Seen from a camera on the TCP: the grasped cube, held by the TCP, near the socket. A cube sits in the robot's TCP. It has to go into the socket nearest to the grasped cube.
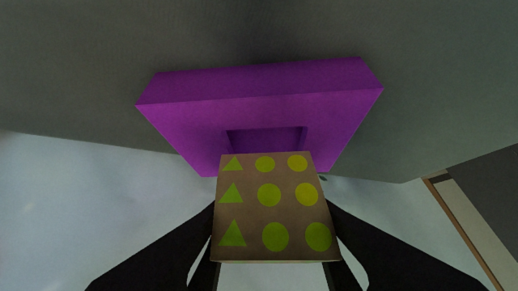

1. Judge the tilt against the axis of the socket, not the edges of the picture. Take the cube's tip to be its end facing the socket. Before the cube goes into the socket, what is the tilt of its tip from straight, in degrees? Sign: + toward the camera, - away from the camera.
-3°
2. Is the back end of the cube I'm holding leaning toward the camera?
Yes.
